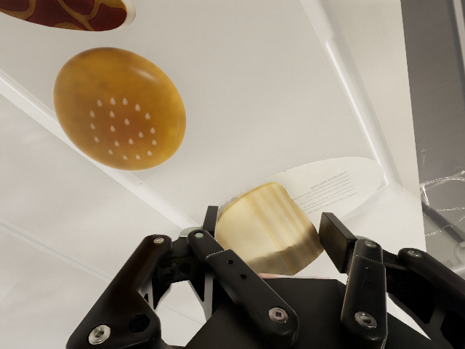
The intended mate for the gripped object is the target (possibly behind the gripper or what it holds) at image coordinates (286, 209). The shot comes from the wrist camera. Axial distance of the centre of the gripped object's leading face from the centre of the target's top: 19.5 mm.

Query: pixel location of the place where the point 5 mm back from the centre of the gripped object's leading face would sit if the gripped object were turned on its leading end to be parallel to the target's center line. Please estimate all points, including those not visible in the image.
(267, 239)
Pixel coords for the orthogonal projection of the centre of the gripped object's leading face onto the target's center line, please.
(292, 229)
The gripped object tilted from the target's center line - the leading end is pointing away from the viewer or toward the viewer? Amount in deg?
Away, 25°
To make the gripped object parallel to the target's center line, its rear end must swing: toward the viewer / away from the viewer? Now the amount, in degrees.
Away, 25°
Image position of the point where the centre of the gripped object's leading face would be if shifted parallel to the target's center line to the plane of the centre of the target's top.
(262, 214)
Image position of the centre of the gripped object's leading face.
(266, 233)
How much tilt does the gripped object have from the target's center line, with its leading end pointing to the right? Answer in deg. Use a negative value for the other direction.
-6
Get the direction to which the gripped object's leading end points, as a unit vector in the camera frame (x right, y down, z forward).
[-0.01, -0.17, 0.99]
